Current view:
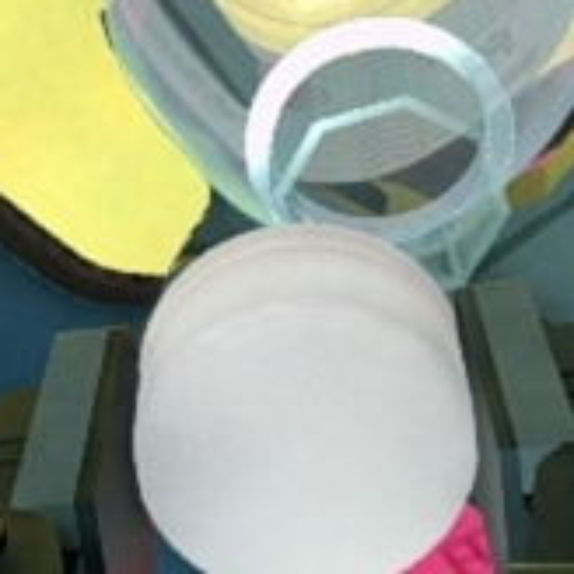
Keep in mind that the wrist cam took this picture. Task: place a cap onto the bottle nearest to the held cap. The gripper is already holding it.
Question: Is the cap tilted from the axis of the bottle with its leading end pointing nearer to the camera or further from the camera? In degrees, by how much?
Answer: further, 4°

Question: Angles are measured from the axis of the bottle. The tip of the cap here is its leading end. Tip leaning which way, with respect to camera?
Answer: Away from the camera.

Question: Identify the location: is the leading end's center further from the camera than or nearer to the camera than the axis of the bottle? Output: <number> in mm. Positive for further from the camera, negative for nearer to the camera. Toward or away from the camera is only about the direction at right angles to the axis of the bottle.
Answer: +2.4

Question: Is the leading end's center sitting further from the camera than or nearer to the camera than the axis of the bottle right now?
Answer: further

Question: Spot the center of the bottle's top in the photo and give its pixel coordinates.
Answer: (391, 206)

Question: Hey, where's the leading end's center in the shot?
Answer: (302, 370)

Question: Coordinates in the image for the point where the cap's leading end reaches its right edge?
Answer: (463, 347)

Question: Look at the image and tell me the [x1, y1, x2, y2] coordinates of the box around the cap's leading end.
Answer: [139, 222, 464, 509]

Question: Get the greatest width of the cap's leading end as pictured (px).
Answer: 325 px

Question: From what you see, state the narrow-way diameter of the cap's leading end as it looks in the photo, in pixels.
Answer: 285 px

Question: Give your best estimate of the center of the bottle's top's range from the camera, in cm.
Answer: 21.9 cm

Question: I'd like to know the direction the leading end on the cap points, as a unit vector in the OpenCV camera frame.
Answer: [-0.07, -0.39, 0.92]

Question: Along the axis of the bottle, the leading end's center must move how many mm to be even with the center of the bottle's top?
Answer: 26.5 mm

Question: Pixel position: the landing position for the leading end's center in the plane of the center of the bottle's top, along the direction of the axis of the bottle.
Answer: (290, 240)
